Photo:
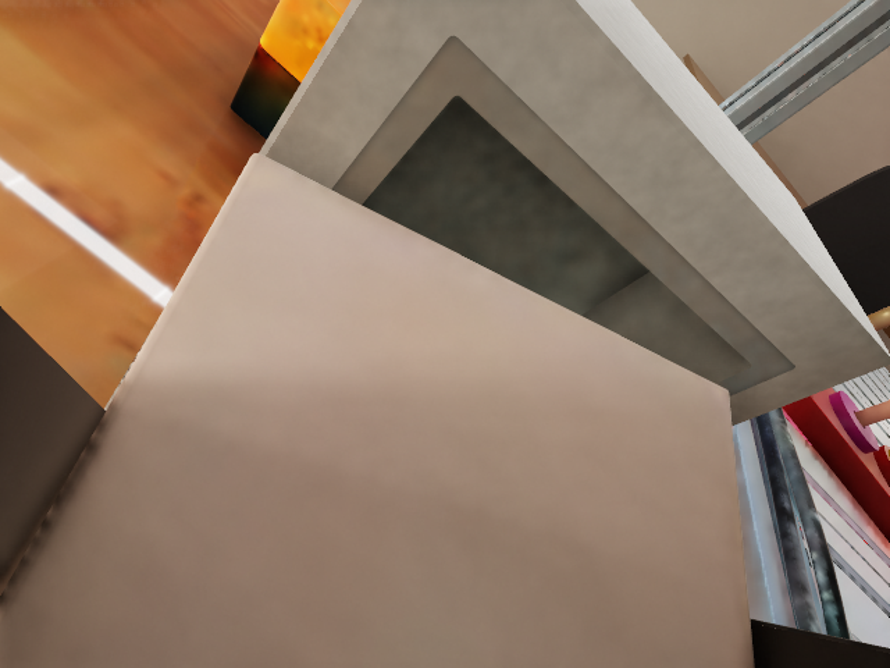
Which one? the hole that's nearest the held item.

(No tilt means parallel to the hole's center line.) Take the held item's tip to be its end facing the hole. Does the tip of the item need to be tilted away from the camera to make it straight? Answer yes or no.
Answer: yes

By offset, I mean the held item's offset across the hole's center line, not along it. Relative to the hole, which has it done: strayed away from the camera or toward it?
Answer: toward

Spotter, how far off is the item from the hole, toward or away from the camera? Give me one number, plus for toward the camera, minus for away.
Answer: +4 mm

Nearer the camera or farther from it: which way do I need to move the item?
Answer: Farther from it.

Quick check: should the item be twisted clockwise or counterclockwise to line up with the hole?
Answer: clockwise

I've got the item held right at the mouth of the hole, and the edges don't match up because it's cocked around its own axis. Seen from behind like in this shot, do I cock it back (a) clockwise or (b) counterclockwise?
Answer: a

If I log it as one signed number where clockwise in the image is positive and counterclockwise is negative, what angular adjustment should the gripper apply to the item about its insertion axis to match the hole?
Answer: 9.6°

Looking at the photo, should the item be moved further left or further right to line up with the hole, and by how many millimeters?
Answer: Further right, 9 mm

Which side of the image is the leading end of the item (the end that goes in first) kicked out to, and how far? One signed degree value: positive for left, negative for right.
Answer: -1.8°
